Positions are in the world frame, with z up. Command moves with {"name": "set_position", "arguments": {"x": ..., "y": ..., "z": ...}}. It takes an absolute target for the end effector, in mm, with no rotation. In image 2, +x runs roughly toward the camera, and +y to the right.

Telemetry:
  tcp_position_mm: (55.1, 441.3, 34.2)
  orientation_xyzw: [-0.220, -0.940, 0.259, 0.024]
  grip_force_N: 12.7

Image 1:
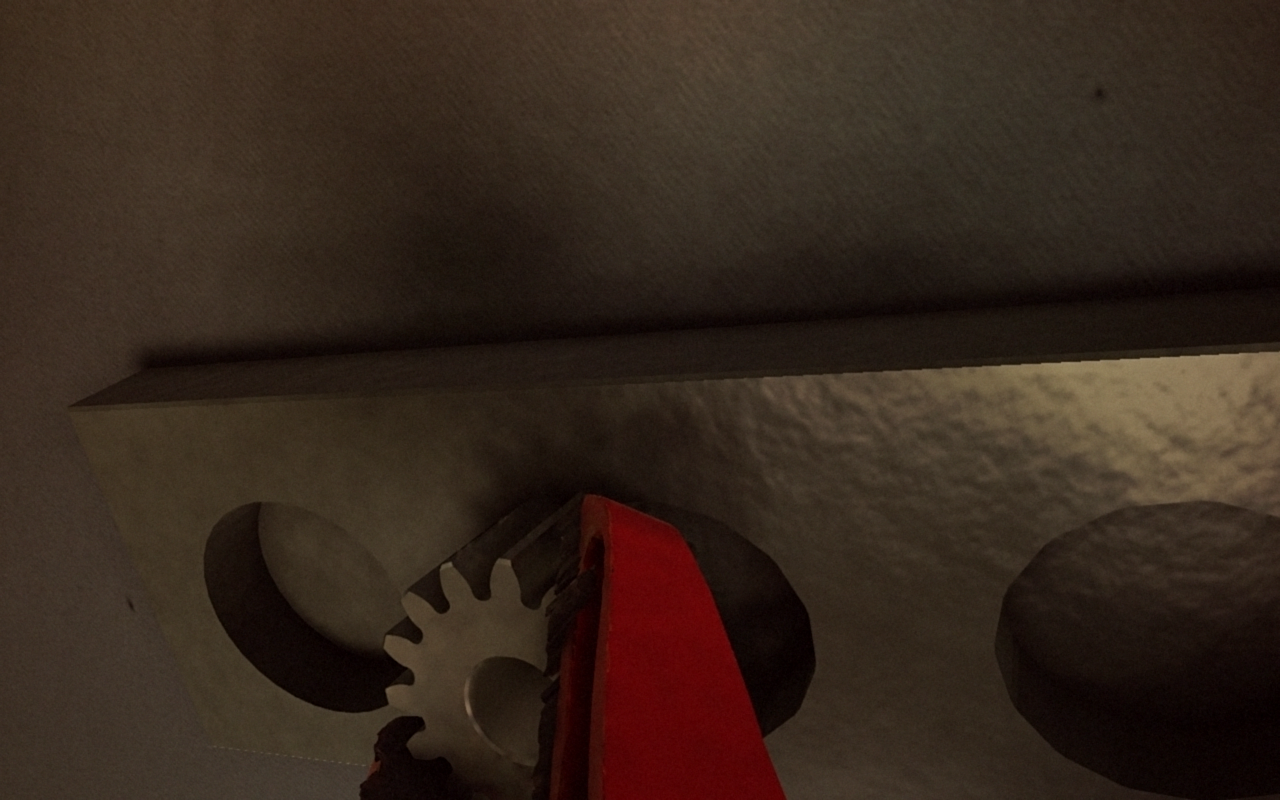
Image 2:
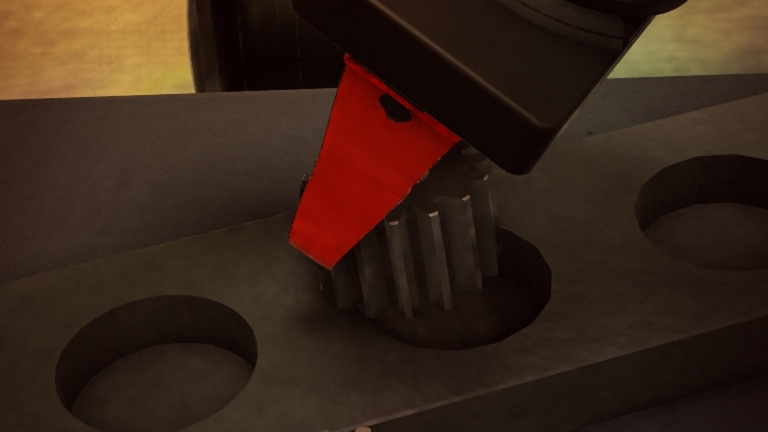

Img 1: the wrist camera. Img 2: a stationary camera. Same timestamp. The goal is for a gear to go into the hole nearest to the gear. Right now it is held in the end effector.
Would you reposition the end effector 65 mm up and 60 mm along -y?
{"name": "set_position", "arguments": {"x": 55.1, "y": 381.3, "z": 99.2}}
